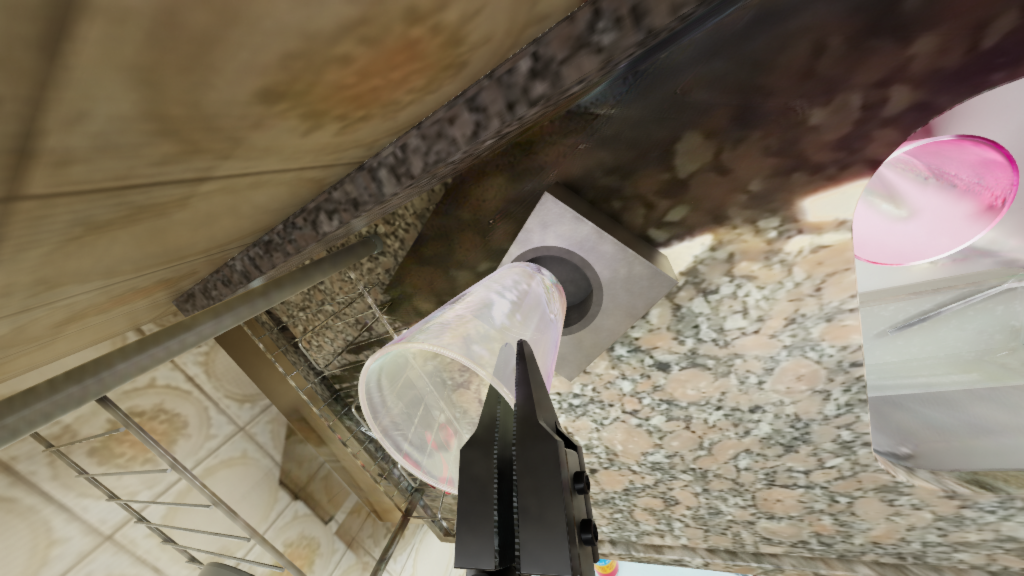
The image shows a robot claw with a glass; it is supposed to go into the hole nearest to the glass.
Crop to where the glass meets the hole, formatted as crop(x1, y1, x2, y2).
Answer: crop(350, 200, 680, 530)
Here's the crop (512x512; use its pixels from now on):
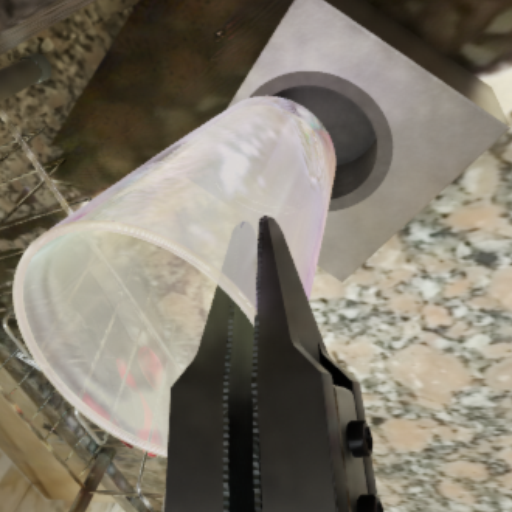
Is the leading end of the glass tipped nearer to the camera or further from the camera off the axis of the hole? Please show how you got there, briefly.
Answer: If it were straight, the glass would be seen about 32° from end-on
It's seen about 29° from end-on
Its back end leans 32 - 29 = 3° nearer to the camera, so its leading end points further from the camera
=> Further
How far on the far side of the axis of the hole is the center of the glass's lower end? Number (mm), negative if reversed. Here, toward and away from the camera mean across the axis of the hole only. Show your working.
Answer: Leading end at (272, 155), hole at (310, 146)
Gap along the axis ≈ 25.1 mm
Pushed straight in, it lands at (285, 130)
Its miss has a component of 4.2 px nearer to the camera
Scale that way ≈ 1.83 px/mm
Offset = 4.2 / 1.83 = 2.3 mm
=> -2.3
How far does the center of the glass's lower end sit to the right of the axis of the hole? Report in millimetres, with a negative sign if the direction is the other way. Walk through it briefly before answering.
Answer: Leading end at (272, 155), hole at (310, 146)
Gap along the axis ≈ 25.1 mm
Pushed straight in, it lands at (285, 130)
Its miss has a component of 29.4 px to the left
Scale that way ≈ 2.09 px/mm
Offset = 29.4 / 2.09 = 14.1 mm
=> -14.1
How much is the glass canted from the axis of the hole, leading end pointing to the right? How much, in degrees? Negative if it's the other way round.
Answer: +3
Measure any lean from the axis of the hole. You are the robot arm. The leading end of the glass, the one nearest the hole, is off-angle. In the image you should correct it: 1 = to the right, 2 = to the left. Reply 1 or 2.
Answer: 2
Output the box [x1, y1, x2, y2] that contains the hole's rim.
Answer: [249, 85, 377, 200]
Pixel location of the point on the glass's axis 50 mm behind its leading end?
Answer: (232, 215)
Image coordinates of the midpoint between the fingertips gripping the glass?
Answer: (257, 212)
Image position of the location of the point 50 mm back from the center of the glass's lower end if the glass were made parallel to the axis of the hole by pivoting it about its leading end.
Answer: (237, 224)
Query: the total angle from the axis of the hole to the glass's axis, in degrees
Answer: 4 degrees
